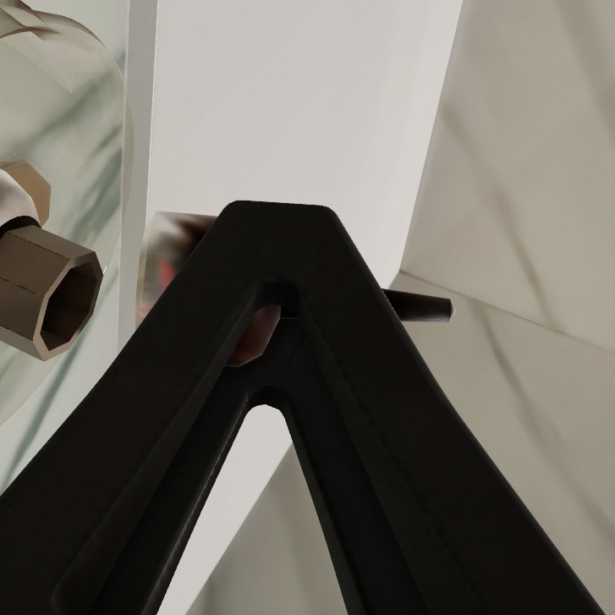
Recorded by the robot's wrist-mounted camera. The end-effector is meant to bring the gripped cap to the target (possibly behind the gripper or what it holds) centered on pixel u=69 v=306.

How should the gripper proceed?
Tilt the gripped cap's rear end 19 deg toward the bottom of the picture and 15 deg to the near side, pivoting on its leading end. Shift the gripped cap 6.8 mm toward the bottom of the picture and 5.4 mm to the near side. Then slide it straight on.
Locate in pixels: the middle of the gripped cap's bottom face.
[143, 283]
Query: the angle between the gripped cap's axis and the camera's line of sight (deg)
83
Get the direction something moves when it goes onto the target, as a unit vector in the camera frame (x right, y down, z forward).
[-0.89, -0.33, 0.31]
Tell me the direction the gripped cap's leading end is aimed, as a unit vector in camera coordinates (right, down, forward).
[-1.00, -0.09, 0.01]
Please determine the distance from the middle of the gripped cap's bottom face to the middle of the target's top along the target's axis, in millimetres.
6.1
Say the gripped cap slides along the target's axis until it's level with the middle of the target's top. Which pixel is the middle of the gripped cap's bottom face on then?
[106, 267]
